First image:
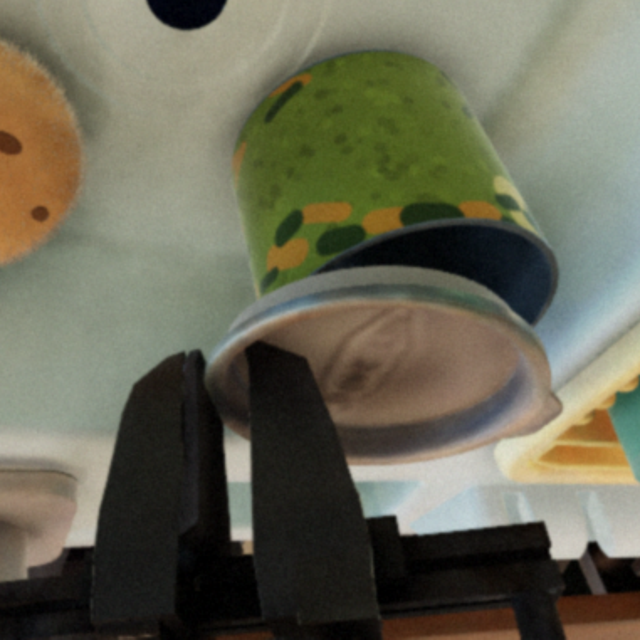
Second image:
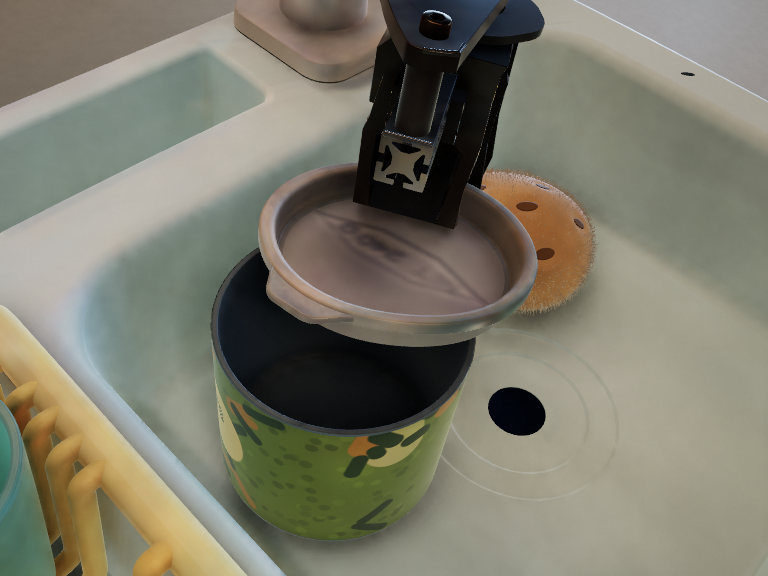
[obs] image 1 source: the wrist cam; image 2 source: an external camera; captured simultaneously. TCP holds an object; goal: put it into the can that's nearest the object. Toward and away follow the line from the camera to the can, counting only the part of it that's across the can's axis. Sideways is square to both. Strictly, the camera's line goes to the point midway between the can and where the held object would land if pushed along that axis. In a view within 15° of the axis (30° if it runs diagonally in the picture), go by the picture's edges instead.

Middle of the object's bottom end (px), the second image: [393, 264]
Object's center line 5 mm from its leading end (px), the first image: [373, 378]
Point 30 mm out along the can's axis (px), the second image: [356, 231]
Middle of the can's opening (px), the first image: [412, 324]
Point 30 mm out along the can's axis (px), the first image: [459, 448]
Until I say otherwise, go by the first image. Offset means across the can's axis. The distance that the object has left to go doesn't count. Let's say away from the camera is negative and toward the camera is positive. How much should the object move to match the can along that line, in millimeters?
-9.4 mm
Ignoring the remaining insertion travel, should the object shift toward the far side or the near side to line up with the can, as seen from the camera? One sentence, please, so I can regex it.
It should shift toward the far side.
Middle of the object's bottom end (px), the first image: [371, 357]
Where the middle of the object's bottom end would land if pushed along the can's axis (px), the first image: [358, 316]
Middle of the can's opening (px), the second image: [345, 319]
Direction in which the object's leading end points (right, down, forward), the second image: [-0.16, 0.78, 0.61]
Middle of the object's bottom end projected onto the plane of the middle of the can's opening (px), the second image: [388, 293]
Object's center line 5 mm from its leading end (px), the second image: [396, 247]
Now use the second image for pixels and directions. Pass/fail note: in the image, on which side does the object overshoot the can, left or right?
Right
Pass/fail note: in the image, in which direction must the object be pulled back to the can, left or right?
Left
